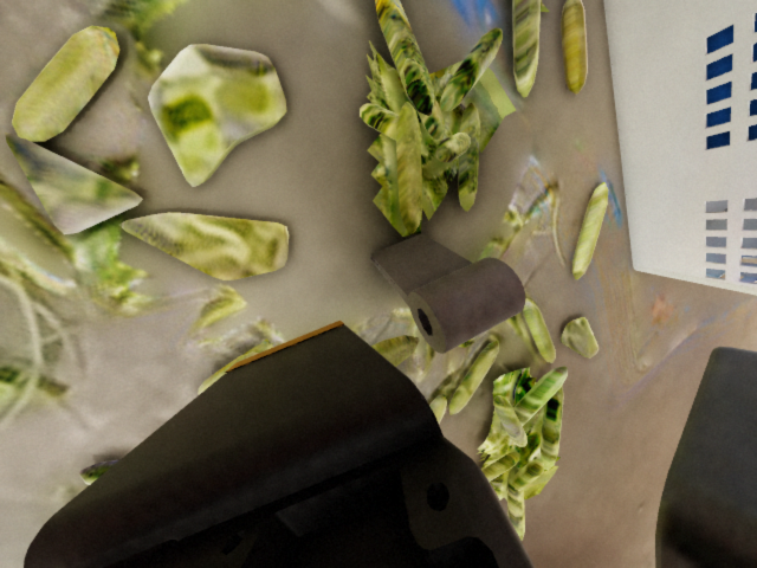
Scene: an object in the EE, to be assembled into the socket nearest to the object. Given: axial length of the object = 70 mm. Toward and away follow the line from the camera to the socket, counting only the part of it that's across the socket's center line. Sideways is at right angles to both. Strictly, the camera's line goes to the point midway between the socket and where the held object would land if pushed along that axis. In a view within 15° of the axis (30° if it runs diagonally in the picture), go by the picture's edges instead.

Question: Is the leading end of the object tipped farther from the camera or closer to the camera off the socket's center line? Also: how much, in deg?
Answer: Closer, 5°
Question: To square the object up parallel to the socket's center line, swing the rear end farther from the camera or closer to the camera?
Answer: Closer
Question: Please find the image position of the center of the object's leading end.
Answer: (418, 339)
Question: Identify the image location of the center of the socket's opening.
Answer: (424, 322)
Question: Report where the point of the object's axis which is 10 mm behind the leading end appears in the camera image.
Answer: (398, 348)
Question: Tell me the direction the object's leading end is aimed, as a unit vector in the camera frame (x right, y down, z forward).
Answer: [0.91, -0.40, 0.12]
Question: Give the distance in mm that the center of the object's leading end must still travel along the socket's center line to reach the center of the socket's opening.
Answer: 6.2 mm
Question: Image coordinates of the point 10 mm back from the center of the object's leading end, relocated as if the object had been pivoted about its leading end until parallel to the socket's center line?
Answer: (398, 349)
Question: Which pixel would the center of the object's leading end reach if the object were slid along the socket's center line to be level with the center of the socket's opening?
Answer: (430, 333)
